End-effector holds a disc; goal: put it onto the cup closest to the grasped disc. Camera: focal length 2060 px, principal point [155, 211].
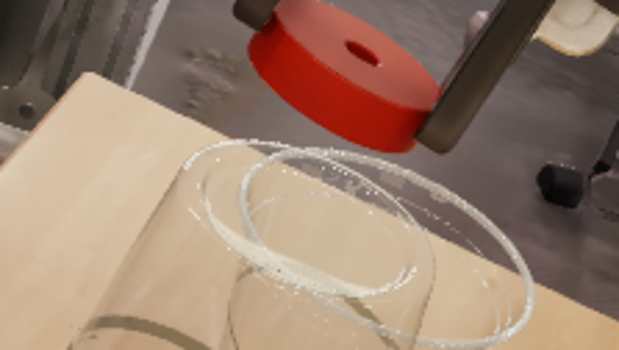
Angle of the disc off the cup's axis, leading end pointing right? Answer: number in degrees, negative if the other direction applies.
-8
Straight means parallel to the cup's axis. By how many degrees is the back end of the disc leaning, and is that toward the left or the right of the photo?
8°, toward the right.
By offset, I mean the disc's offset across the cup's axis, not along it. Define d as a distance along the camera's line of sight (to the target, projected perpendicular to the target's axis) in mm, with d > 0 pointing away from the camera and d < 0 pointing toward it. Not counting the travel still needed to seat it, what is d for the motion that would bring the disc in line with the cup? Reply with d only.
-15.9
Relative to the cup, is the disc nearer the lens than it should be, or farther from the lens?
Farther
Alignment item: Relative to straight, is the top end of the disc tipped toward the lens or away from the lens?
The top end is tipped 8° away from the lens.
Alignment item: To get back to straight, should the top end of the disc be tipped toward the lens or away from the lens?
The top end should be tipped 8° toward the lens.
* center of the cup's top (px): [304, 229]
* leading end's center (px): [331, 95]
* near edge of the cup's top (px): [281, 282]
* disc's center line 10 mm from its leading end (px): [358, 52]
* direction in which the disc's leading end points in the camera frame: [-0.48, 0.78, 0.41]
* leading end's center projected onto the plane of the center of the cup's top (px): [294, 179]
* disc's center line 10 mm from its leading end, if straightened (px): [351, 50]
